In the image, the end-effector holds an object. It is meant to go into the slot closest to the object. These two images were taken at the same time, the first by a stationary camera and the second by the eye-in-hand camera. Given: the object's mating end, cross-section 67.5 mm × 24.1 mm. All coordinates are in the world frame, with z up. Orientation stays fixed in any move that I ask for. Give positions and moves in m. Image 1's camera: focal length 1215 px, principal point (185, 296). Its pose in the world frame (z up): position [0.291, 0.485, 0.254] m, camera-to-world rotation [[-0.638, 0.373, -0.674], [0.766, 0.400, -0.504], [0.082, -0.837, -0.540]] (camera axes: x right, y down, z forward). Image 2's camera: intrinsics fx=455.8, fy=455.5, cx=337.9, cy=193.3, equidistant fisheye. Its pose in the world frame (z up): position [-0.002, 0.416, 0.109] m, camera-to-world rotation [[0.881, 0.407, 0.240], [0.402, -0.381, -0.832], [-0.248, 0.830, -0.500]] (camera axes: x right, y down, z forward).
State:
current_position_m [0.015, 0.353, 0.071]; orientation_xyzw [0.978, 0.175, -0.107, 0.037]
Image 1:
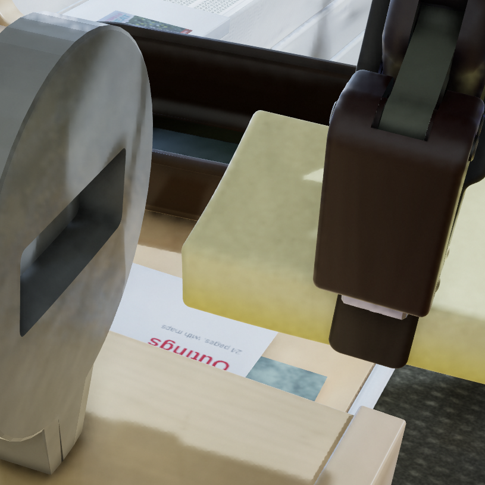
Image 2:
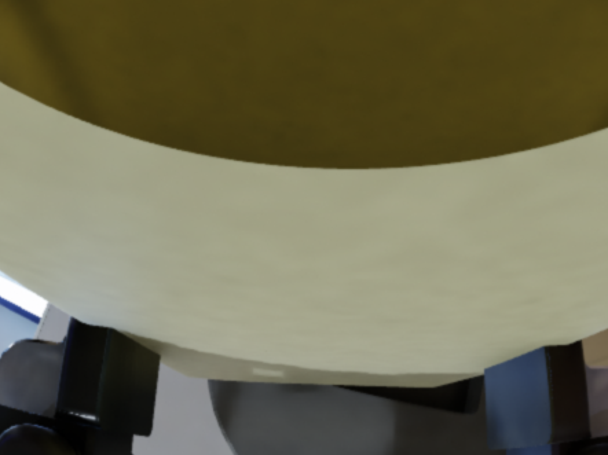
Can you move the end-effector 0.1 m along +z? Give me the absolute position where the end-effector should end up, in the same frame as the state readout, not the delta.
[0.015, 0.353, 0.171]
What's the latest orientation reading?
[0.978, 0.175, -0.107, 0.037]
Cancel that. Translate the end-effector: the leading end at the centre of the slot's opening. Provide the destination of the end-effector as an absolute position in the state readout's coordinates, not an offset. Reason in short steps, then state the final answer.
Now at [0.015, 0.353, 0.071]
Move by [0.035, -0.024, -0.008]
x: 0.015 + 0.035 = 0.050
y: 0.353 - 0.024 = 0.329
z: 0.071 - 0.008 = 0.063
Final answer: [0.050, 0.329, 0.063]
